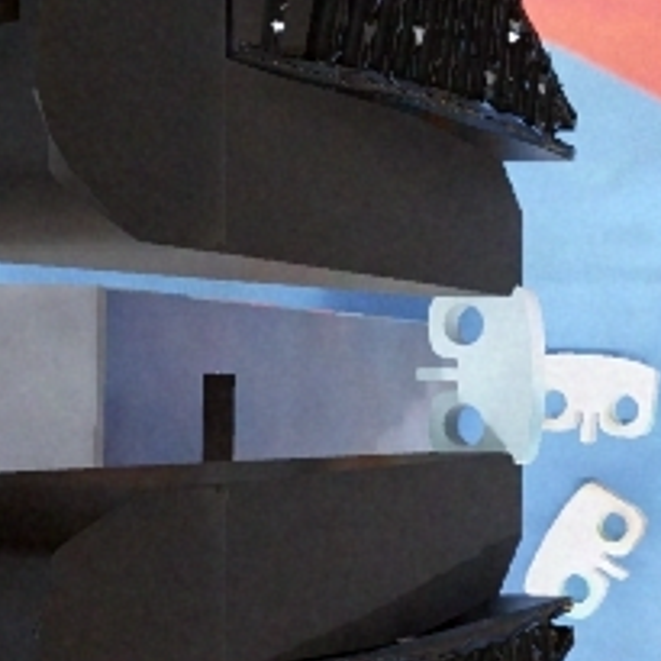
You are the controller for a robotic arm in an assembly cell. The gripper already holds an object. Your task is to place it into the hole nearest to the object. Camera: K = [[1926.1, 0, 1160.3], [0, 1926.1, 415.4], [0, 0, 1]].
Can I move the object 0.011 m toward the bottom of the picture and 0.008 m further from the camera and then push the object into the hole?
No. Tilt the object's back end 5.6° further from the camera, pivoting on its leading end. Then make that move, and guide it straight in.
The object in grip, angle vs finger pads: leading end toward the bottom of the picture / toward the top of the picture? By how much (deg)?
Up, 0.2°
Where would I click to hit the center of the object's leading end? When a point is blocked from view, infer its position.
(424, 373)
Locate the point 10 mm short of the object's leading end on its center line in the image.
(517, 375)
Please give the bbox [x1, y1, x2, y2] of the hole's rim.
[199, 372, 235, 577]
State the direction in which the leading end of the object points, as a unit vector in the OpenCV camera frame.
[-0.99, -0.01, 0.11]
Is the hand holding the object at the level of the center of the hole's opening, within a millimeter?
No
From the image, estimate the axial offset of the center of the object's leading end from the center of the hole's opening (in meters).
0.025 m
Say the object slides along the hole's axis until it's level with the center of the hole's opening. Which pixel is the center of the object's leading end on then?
(183, 368)
